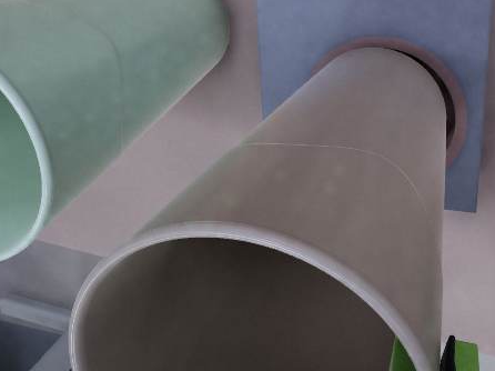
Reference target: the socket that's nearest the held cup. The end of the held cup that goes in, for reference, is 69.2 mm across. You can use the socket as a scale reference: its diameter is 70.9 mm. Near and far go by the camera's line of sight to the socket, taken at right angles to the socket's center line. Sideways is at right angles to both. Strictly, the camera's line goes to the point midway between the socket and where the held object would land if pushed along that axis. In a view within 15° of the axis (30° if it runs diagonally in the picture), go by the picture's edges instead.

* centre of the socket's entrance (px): [383, 115]
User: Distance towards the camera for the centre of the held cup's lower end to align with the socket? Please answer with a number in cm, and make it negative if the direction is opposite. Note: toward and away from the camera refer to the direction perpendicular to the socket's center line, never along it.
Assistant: -0.35
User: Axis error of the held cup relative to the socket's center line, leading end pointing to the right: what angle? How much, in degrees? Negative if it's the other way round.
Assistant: -0.1
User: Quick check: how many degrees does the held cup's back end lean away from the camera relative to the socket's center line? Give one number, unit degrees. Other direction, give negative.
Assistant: -0.5
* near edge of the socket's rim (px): [411, 55]
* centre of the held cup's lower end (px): [377, 111]
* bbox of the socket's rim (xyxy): [314, 47, 455, 178]
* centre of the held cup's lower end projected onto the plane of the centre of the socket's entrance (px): [379, 107]
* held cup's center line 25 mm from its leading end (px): [366, 134]
